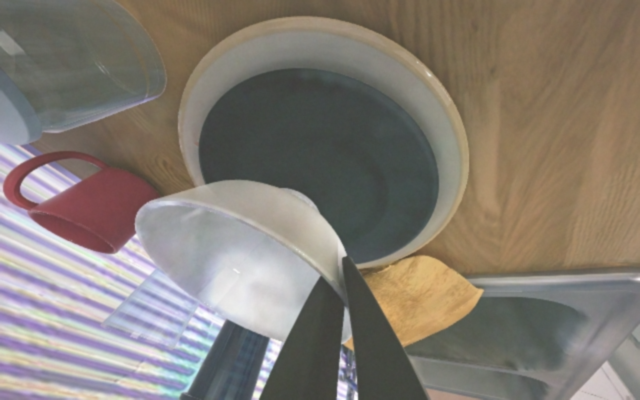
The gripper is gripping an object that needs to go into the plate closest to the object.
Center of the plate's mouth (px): (311, 206)
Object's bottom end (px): (291, 214)
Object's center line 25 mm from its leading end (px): (280, 231)
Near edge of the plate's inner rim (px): (357, 102)
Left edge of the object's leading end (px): (263, 200)
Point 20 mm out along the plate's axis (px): (306, 221)
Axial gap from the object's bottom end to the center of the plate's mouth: 6.0 mm
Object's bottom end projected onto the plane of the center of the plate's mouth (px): (293, 210)
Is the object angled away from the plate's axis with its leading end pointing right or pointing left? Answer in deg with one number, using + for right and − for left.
7
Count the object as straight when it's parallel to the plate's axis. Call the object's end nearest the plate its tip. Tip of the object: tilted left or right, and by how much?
Right by 7°
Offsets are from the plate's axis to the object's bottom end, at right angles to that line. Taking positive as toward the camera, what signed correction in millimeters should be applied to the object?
+14.5 mm
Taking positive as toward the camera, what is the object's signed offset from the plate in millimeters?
-14.5 mm
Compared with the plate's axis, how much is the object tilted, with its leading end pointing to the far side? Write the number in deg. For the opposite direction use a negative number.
3
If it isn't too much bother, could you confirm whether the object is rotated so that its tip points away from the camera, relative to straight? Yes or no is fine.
Yes
